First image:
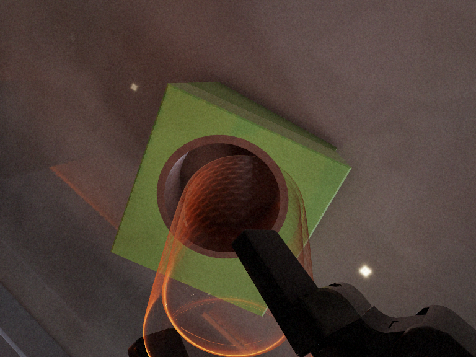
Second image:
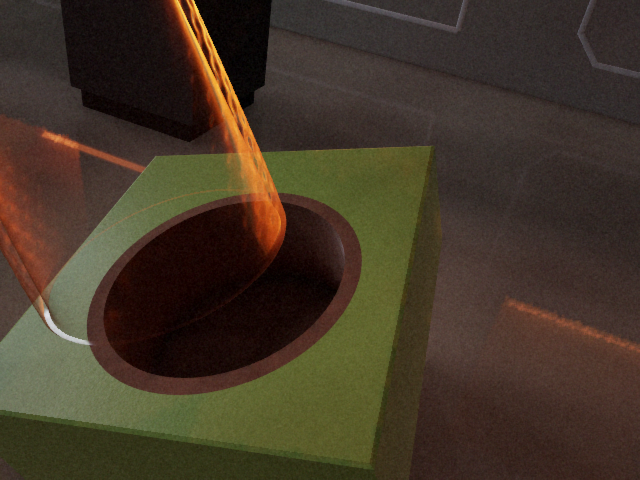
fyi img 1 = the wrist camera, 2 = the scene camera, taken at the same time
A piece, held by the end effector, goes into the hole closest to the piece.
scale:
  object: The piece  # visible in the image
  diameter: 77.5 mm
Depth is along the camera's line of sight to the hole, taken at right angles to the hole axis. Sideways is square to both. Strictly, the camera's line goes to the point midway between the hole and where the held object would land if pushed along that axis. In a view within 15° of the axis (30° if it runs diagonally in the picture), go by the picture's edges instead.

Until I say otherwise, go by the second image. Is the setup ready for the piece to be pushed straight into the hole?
No. Swing the piece's rear end 6° to the near side, pivoting on its leading end. Move the piece 13.2 mm right and 6.6 mm to the near side. Then push it straight in.
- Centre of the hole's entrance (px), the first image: (221, 200)
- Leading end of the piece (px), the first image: (241, 212)
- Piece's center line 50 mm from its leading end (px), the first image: (236, 265)
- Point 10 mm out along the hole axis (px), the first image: (219, 206)
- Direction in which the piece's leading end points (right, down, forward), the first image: [0.06, -0.40, 0.91]
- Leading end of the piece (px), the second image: (166, 254)
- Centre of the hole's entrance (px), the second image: (223, 275)
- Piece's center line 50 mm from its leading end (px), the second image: (91, 102)
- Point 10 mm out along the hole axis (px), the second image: (213, 251)
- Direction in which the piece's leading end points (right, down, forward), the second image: [0.24, 0.80, 0.55]
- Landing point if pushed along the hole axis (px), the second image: (179, 281)
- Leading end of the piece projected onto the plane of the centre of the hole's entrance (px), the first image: (243, 205)
